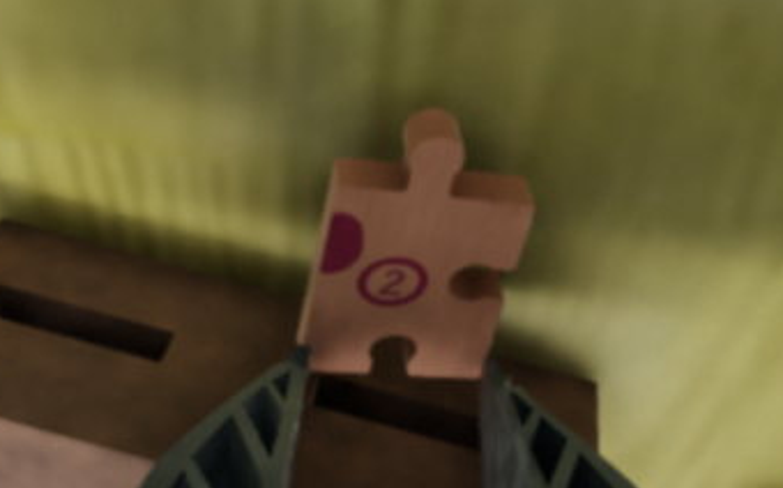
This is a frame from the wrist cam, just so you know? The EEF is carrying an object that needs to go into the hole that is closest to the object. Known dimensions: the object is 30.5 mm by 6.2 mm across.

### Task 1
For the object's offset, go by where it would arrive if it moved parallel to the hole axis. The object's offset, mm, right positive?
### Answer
-5.4 mm
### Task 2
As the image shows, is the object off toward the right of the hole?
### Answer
No
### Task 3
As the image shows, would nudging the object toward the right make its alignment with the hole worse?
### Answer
No
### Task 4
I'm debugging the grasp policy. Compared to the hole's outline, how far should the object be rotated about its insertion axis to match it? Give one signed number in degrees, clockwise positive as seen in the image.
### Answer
16.9°
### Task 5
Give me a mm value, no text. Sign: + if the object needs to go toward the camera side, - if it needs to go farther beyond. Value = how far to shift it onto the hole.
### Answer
2.2
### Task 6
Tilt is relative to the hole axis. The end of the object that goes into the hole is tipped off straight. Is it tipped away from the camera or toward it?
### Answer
away
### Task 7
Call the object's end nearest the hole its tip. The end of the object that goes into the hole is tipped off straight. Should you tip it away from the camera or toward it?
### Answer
toward
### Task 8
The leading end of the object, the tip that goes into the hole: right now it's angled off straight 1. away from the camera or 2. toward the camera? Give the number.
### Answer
1
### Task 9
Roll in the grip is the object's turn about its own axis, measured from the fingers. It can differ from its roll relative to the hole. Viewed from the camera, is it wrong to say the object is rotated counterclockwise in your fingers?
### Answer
No
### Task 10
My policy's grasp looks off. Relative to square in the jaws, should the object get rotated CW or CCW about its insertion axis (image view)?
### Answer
CW
